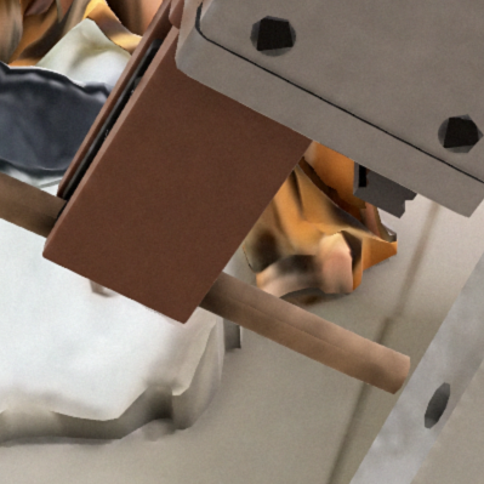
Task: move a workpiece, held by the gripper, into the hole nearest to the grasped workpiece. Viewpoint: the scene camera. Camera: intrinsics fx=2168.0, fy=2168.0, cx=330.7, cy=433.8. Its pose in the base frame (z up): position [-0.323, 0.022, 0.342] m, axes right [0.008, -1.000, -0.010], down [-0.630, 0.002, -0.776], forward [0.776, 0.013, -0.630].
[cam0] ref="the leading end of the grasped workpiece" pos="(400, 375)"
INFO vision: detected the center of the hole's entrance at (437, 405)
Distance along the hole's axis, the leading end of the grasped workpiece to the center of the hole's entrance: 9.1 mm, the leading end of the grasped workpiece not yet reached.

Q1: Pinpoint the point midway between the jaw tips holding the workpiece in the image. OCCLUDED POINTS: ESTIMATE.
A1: (123, 250)
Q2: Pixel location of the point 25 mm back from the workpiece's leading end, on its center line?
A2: (275, 320)
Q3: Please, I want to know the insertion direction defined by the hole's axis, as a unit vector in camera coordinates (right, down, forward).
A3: [0.87, 0.38, 0.30]
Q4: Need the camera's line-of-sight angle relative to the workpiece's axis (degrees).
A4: 73
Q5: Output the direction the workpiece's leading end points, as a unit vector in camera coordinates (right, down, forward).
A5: [0.88, 0.38, 0.28]
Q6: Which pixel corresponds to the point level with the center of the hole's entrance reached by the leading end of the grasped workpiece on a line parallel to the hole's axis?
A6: (444, 395)
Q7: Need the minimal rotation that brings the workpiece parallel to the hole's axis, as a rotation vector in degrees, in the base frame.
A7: [1, 0, 1]
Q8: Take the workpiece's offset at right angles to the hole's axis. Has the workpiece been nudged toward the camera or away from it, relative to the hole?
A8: Toward it
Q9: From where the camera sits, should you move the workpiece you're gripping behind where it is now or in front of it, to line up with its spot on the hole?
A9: Behind
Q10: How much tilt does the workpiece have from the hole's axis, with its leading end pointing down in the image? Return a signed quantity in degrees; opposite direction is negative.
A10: -1
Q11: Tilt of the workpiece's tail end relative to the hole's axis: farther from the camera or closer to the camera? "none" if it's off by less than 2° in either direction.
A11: none
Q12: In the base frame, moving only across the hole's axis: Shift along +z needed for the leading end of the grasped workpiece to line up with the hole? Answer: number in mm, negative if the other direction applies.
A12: -2.2
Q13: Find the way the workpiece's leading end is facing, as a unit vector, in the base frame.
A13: [-0.02, -0.88, -0.48]
